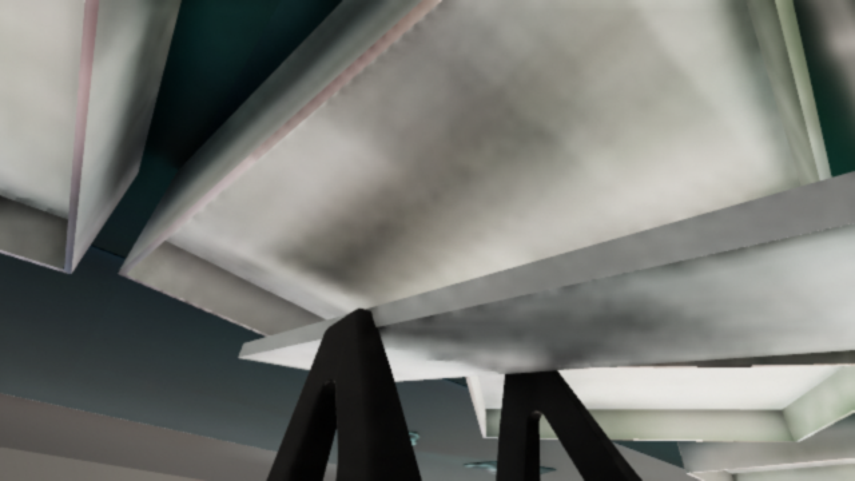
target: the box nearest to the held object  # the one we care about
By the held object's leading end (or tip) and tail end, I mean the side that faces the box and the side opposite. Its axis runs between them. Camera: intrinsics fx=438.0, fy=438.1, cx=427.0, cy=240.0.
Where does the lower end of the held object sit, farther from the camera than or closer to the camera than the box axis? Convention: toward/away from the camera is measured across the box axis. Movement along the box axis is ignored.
closer
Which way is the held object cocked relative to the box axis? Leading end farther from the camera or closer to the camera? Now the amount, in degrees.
13° closer
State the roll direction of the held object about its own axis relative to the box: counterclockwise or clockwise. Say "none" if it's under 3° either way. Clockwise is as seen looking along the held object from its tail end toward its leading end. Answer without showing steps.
counterclockwise
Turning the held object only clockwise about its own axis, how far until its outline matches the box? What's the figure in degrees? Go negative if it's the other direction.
6
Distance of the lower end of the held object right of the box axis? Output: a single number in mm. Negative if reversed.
10.5
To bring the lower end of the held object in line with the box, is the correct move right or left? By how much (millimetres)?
10.5 mm left
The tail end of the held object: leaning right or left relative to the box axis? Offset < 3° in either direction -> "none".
none
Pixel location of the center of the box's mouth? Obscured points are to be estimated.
(436, 261)
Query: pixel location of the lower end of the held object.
(474, 333)
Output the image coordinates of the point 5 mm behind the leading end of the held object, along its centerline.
(473, 353)
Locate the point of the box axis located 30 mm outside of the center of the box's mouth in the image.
(431, 359)
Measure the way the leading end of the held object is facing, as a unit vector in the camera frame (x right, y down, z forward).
[0.07, -0.91, 0.42]
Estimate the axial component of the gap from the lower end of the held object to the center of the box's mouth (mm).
23.3
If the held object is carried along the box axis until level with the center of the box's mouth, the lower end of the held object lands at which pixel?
(473, 258)
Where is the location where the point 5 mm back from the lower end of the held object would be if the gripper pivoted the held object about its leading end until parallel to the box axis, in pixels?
(474, 351)
